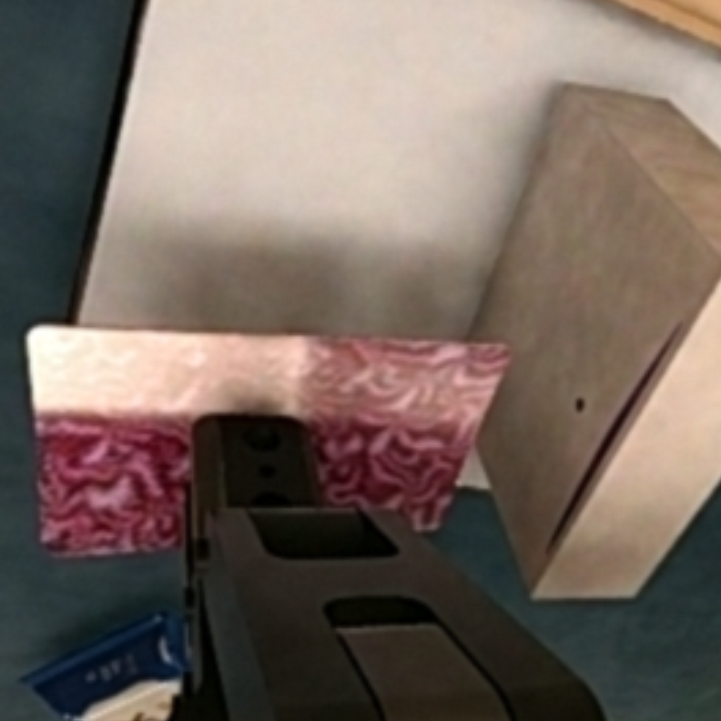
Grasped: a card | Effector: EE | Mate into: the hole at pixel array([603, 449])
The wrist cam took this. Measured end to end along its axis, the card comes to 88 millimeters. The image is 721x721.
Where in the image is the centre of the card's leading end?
(472, 444)
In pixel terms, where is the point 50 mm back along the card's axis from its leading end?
(240, 446)
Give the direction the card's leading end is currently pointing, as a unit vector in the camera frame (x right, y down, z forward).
[0.96, 0.02, 0.29]
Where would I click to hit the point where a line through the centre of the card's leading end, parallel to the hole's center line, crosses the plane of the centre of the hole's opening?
(554, 447)
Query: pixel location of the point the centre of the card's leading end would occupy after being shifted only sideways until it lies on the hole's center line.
(513, 446)
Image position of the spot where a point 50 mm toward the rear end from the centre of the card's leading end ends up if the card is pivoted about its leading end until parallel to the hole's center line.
(240, 436)
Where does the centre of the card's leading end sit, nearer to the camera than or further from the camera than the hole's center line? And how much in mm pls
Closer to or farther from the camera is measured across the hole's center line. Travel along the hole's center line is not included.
further, 19 mm
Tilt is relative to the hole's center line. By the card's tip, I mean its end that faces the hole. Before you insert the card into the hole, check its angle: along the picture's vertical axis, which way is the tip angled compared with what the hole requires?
Up
